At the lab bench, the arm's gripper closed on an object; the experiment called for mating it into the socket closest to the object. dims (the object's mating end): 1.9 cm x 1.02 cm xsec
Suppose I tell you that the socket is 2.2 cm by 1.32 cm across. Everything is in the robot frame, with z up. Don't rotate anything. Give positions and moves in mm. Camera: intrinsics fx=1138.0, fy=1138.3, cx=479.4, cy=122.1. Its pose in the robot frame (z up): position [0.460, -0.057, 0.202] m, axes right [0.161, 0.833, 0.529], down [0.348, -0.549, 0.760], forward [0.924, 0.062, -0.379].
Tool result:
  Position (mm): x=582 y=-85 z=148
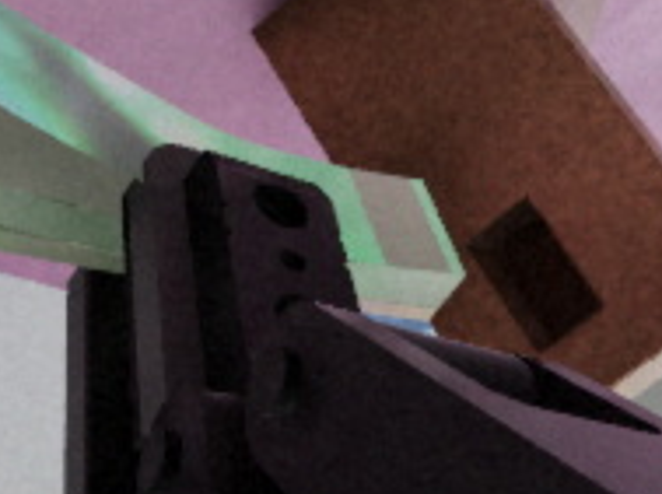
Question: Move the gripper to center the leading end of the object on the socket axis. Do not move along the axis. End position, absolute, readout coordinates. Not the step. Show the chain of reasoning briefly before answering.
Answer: Now at x=582 y=-85 z=148
Move by x=-1 y=5 z=5
x: 582 - 1 = 581
y: -85 + 5 = -80
z: 148 + 5 = 153
So: x=581 y=-80 z=153
